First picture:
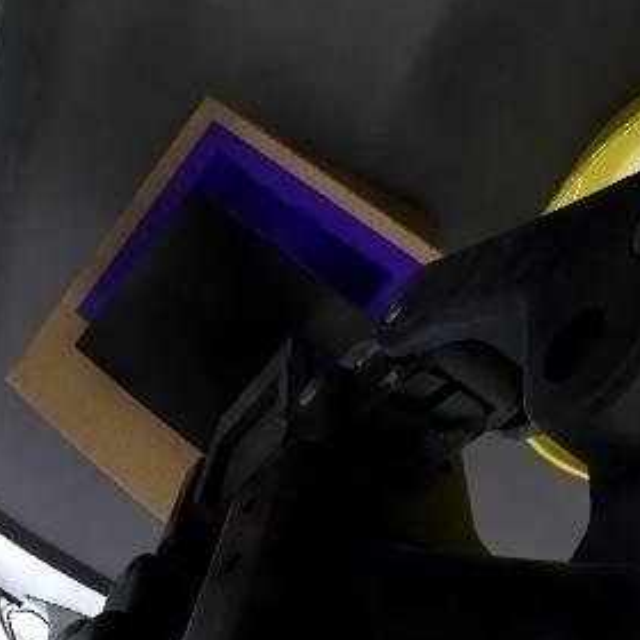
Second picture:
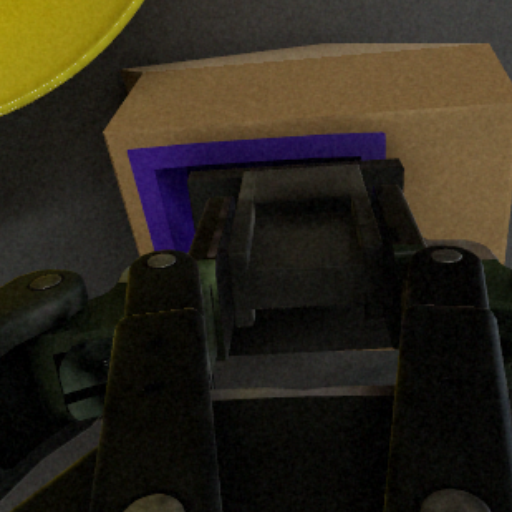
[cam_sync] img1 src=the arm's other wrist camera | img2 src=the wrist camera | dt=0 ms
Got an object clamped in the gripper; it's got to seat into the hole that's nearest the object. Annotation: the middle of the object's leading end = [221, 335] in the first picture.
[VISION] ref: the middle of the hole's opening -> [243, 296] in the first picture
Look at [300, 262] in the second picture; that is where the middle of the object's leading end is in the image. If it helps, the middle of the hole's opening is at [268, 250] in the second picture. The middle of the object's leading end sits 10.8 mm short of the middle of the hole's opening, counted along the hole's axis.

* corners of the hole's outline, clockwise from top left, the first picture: [218, 150], [396, 274], [267, 442], [103, 309]
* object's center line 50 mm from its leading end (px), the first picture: [188, 403]
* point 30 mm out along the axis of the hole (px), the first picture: [220, 300]
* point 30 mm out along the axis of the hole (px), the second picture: [259, 315]
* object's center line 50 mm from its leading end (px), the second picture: [303, 363]
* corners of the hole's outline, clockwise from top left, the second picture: [153, 168], [361, 154], [368, 322], [194, 327]
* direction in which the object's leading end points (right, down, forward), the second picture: [0.02, -0.42, 0.91]
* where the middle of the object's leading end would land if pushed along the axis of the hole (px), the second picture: [302, 241]
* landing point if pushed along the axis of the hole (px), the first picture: [229, 332]
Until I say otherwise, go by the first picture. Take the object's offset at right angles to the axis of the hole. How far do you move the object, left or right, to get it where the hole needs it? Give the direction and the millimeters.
4 mm right
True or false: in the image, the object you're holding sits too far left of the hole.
True
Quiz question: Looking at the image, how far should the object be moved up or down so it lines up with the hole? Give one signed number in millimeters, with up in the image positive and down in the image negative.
+11 mm
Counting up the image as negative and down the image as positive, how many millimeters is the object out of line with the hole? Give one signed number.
+11 mm
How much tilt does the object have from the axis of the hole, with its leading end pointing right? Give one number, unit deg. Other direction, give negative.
-6
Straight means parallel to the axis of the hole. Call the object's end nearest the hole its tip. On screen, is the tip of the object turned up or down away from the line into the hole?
up
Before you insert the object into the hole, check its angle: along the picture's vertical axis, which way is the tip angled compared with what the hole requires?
Up
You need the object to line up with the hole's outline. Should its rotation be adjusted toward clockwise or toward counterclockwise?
It should be adjusted toward counterclockwise.
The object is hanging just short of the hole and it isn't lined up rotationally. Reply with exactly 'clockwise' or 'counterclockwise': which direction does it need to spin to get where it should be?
counterclockwise
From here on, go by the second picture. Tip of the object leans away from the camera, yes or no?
Yes
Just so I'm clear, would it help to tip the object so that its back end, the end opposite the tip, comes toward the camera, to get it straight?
No
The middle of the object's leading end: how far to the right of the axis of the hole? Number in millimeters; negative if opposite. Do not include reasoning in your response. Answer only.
10
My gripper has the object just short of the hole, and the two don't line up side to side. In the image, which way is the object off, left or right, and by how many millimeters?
Right, 10 mm
